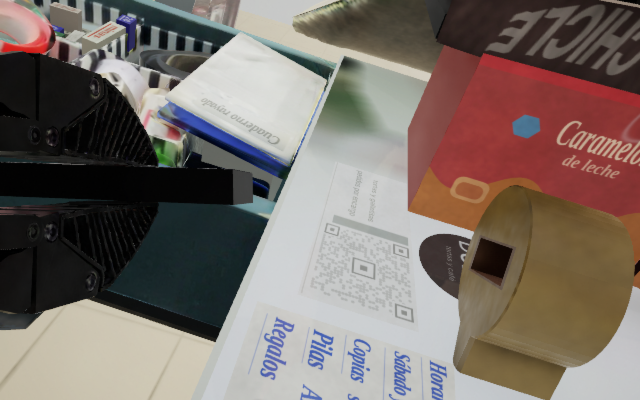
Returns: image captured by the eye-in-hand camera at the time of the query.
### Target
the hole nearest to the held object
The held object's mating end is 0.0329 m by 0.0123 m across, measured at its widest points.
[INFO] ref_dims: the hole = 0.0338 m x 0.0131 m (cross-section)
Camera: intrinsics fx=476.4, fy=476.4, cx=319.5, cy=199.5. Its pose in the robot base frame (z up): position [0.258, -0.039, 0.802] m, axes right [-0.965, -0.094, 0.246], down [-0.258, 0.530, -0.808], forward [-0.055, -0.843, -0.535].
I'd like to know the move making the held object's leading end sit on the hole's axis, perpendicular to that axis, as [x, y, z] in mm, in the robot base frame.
[0.0, 0.5, 2.3]
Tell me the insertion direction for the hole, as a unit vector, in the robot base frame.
[-1.00, 0.08, 0.00]
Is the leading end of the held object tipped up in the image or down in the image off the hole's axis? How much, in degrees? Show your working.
Leading end at (245, 187)
50 mm back along its center line: (116, 183)
If it were straight, that would be at (118, 147)
The difference has a component of 35.1 px down in the image
At about 2.65 px/mm, that's 35.1 / 2.65 = 13.2 mm
Its back end leans asin(13.2 / 50) = 15° that way, so its leading end points up in the image
Answer: up, 15 deg
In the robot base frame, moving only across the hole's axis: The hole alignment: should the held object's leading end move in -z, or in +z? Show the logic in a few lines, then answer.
Move down in the image ≈ -1.6 mm, along [0.04, 0.55, -0.84]
Move away from the camera ≈ -1.7 mm, along [-0.07, -0.83, -0.55]
z: -1.6 × -0.84 + -1.7 × -0.55 = 2.3 mm
Answer: +z
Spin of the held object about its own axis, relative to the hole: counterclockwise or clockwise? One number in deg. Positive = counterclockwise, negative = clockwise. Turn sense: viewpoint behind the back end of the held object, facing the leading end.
0
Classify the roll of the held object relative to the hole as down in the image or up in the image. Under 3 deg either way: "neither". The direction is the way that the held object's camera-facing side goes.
neither
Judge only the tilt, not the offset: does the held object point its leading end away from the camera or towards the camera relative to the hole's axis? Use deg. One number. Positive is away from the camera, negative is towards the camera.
-4
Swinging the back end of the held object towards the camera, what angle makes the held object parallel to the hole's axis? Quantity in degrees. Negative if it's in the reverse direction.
4
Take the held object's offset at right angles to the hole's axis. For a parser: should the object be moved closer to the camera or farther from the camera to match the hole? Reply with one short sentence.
It should be moved closer to the camera.
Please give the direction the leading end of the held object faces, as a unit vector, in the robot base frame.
[-0.96, -0.01, 0.26]
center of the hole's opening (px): (489, 259)
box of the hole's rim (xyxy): [470, 237, 512, 286]
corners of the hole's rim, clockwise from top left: (480, 237), (512, 248), (500, 286), (470, 268)
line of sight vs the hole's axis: 70 deg
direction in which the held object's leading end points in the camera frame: [1.00, 0.03, -0.08]
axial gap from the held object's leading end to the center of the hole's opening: 93.9 mm
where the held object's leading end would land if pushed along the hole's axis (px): (486, 263)
